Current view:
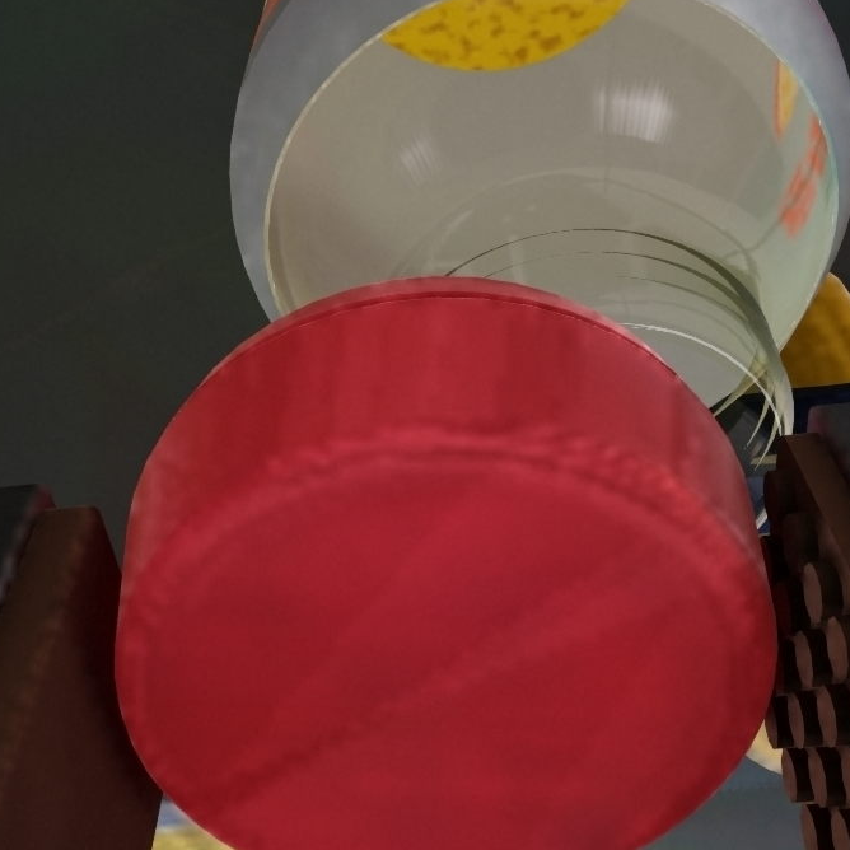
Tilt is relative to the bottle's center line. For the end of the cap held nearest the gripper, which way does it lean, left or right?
right
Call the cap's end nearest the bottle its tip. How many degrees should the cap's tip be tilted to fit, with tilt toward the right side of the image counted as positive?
1.6°
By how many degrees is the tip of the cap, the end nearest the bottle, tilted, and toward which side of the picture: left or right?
1.6° to the left
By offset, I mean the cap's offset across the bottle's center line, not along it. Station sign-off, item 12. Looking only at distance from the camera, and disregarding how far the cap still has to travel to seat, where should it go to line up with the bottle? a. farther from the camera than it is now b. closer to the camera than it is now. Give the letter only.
a
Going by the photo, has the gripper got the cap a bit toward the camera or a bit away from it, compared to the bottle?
A bit toward the camera, 3.6 mm.
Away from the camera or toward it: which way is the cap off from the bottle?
toward
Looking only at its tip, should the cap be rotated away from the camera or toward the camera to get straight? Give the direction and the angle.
Toward the camera, 9.7°
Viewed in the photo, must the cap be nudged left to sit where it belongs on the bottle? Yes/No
No
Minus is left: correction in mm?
10.6 mm
